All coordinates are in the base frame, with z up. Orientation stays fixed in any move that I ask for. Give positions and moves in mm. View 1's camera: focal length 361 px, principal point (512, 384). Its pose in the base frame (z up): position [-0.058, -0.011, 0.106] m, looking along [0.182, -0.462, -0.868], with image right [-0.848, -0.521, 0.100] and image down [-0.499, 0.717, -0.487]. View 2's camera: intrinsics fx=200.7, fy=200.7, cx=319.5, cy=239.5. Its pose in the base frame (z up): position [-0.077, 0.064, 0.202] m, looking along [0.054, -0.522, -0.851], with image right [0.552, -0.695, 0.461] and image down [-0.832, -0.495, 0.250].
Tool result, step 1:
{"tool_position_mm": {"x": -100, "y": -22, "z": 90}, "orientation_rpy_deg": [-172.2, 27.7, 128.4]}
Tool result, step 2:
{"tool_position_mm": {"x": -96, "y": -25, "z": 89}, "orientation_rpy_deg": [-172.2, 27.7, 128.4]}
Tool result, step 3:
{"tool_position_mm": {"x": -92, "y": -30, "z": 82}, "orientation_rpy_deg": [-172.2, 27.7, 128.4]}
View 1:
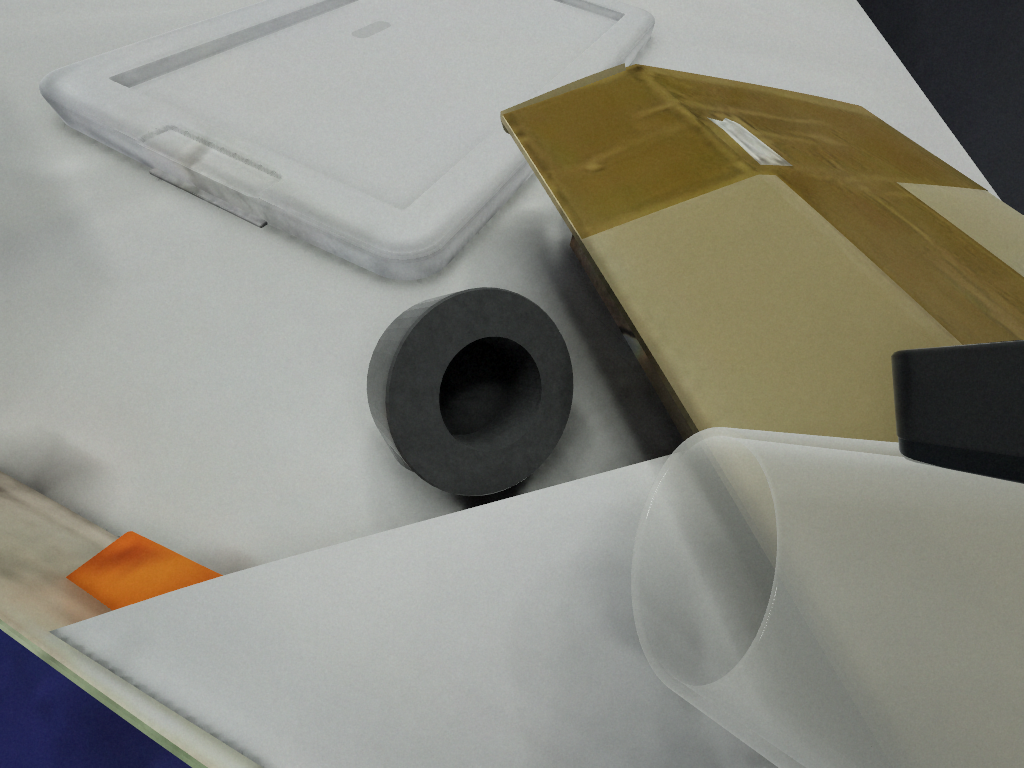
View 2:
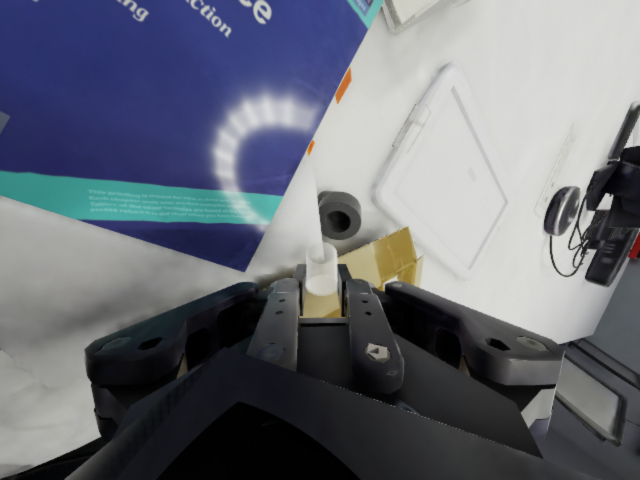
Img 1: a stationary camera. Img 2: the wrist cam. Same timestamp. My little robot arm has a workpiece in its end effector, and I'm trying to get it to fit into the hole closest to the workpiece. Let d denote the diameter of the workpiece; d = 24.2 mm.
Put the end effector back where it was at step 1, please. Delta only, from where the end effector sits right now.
{"x": -8, "y": 8, "z": 8}
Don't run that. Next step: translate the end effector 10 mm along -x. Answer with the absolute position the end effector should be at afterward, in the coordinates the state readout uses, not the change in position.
{"x": -102, "y": -30, "z": 82}
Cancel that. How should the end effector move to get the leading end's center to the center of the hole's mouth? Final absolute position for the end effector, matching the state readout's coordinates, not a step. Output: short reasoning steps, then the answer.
Now at {"x": -92, "y": -30, "z": 82}
Move by {"x": 35, "y": -19, "z": -36}
x: -92 + 35 = -57
y: -30 - 19 = -49
z: 82 - 36 = 46
So: {"x": -57, "y": -49, "z": 46}
